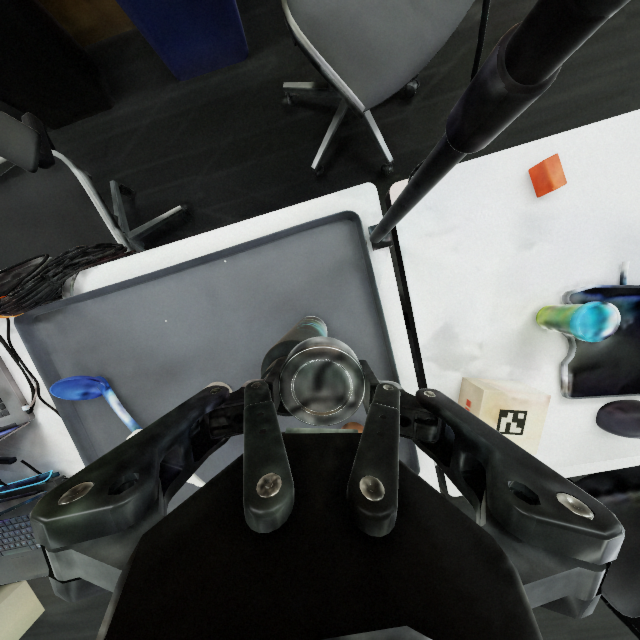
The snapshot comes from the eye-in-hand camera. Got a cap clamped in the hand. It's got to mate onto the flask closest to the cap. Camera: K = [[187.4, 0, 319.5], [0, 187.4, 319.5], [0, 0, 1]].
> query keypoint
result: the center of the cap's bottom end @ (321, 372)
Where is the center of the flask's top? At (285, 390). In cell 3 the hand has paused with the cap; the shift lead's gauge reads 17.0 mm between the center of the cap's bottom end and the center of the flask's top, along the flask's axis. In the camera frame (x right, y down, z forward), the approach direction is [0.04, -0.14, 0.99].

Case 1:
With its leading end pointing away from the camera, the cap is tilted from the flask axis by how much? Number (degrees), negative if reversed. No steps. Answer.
-2
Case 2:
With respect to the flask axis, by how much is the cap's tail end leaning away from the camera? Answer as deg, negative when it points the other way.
2
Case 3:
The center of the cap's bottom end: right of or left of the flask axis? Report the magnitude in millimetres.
right, 24.0 mm
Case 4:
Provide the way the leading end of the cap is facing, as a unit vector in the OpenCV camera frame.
[0.02, -0.18, 0.98]
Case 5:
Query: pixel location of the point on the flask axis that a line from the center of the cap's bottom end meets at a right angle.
(280, 402)
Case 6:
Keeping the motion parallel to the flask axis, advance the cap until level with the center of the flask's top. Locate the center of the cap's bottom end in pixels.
(322, 364)
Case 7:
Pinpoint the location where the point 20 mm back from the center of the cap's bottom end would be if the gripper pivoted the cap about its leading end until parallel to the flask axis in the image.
(321, 385)
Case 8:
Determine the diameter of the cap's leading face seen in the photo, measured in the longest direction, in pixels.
76 px
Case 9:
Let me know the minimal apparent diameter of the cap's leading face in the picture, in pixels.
70 px
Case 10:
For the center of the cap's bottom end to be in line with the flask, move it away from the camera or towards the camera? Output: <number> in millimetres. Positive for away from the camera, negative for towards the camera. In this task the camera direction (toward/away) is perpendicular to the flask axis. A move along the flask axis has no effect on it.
32.2
